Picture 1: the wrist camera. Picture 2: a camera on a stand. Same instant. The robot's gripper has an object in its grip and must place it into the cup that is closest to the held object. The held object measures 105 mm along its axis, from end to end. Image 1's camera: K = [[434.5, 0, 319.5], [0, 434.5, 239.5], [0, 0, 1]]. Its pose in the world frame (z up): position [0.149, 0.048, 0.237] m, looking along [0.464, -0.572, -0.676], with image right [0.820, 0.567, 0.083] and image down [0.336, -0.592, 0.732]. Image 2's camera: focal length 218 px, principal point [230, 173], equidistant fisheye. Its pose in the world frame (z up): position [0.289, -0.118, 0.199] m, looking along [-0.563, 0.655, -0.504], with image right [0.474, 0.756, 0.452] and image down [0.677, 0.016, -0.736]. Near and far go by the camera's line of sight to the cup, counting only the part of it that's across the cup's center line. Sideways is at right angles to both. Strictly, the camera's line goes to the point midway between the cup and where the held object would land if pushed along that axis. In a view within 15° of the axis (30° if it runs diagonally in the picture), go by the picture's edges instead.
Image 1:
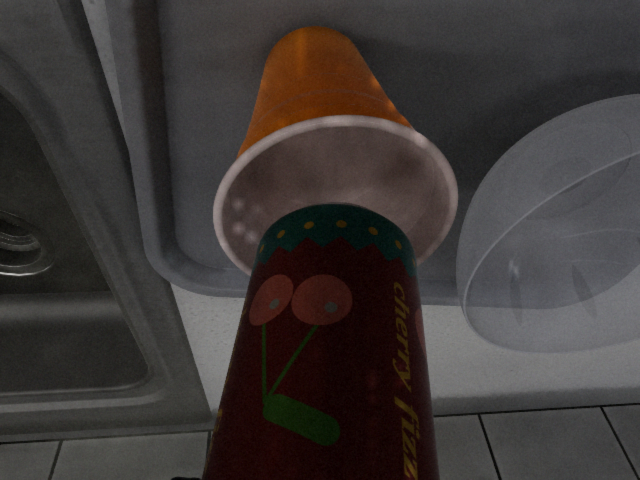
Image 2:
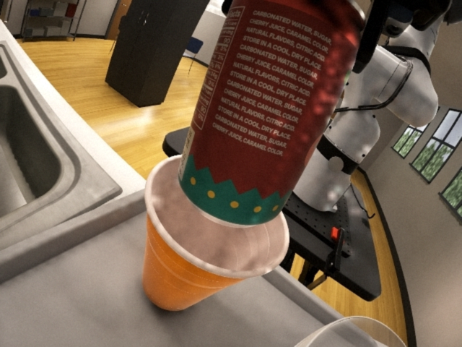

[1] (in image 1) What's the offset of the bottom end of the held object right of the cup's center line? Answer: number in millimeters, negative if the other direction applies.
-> -1
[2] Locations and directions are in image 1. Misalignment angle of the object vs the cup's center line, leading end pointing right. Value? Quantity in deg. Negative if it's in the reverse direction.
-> 9
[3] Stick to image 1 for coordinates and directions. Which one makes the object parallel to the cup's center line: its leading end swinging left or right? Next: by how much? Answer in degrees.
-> 9 degrees left
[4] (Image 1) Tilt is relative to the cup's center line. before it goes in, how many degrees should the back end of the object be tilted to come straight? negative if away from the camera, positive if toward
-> -3°
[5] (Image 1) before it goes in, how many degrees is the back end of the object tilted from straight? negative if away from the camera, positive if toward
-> +3°
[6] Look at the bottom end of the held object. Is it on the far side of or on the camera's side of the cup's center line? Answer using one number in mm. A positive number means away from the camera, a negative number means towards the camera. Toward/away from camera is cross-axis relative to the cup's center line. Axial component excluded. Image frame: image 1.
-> 4
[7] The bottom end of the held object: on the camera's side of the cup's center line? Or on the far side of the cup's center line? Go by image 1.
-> far side
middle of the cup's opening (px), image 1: [337, 225]
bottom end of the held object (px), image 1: [336, 247]
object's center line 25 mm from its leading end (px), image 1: [333, 302]
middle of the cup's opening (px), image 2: [225, 203]
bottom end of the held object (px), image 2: [226, 197]
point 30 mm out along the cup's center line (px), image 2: [251, 163]
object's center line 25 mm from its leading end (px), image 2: [243, 157]
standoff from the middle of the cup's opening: 7 mm
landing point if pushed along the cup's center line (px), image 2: [220, 206]
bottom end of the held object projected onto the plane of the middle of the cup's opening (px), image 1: [334, 233]
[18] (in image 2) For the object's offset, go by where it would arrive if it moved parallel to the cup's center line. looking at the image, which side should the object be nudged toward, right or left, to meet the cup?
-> right
